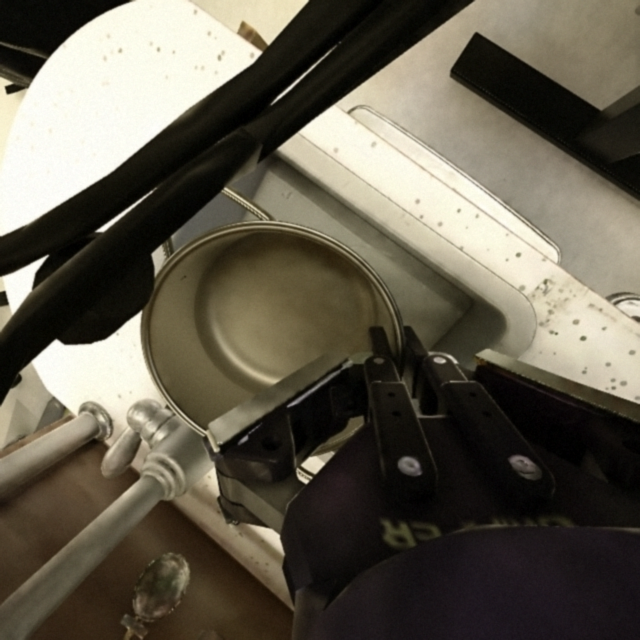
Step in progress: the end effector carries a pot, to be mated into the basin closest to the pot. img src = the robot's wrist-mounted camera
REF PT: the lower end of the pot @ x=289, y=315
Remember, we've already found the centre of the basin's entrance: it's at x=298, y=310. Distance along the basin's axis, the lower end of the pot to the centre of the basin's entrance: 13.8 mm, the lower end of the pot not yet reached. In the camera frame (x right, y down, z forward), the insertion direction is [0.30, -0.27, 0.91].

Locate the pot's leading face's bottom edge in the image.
x=292, y=381
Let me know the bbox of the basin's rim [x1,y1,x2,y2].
[145, 109, 520, 475]
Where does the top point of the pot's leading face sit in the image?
x=285, y=236
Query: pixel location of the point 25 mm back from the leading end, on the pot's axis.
x=283, y=329
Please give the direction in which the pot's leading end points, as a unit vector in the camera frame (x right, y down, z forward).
[0.06, -0.36, 0.93]
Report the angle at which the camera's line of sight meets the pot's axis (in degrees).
22
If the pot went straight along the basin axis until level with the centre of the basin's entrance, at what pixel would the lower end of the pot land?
x=296, y=310
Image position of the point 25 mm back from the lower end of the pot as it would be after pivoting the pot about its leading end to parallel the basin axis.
x=273, y=325
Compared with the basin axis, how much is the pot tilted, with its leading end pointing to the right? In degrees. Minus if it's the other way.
-14
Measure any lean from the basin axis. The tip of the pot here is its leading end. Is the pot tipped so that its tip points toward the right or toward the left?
Its tip points toward the left.
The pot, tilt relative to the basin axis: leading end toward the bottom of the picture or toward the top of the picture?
up
